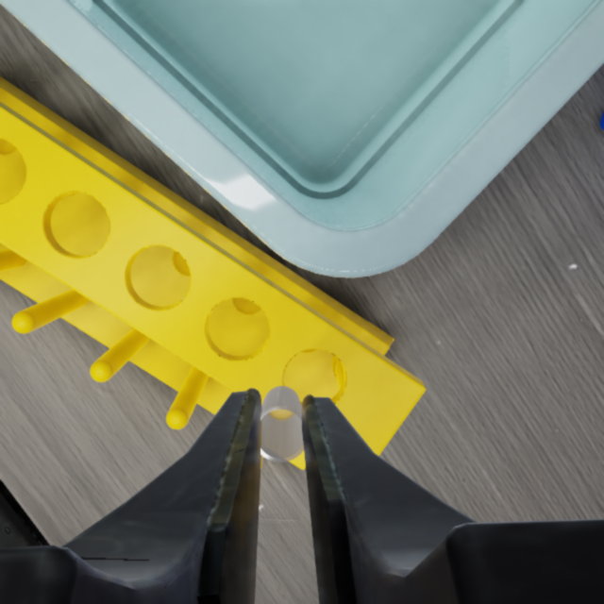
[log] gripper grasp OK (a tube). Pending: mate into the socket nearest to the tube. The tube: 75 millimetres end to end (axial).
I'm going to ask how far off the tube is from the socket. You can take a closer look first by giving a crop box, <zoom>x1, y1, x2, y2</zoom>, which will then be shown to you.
<zoom>170, 280, 410, 520</zoom>
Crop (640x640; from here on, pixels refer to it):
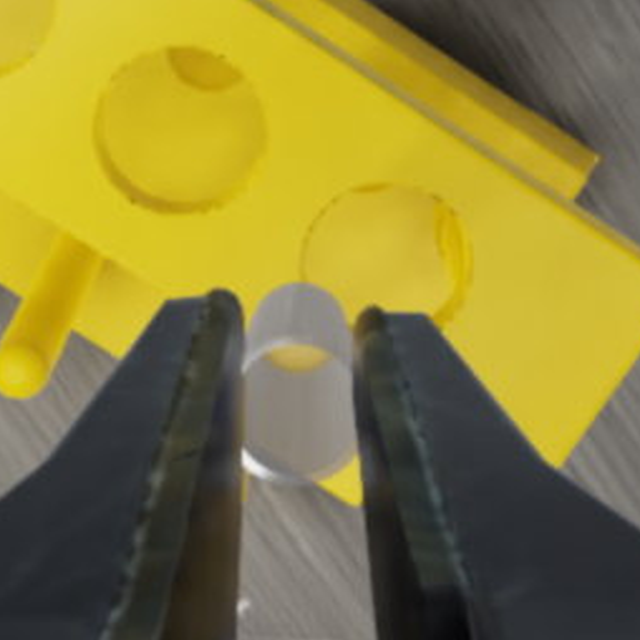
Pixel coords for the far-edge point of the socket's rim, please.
(393, 346)
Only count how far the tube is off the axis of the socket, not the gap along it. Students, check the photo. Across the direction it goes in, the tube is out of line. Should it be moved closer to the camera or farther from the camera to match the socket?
Closer
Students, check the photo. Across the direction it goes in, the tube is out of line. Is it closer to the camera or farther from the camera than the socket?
Farther
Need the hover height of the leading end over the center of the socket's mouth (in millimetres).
15.6 mm
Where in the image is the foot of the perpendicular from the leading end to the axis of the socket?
(392, 299)
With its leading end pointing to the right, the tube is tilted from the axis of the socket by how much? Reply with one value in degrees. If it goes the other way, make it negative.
-1
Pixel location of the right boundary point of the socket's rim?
(470, 258)
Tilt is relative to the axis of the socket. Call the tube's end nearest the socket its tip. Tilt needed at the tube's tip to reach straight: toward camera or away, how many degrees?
Toward, 12°
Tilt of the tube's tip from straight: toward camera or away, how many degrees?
Away, 12°
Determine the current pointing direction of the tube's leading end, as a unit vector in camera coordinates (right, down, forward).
[-0.03, 0.06, 1.00]
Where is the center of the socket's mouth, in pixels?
(386, 265)
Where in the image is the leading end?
(299, 326)
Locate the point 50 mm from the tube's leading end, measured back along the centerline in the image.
(297, 374)
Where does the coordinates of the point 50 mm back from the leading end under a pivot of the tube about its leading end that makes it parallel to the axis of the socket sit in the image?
(297, 482)
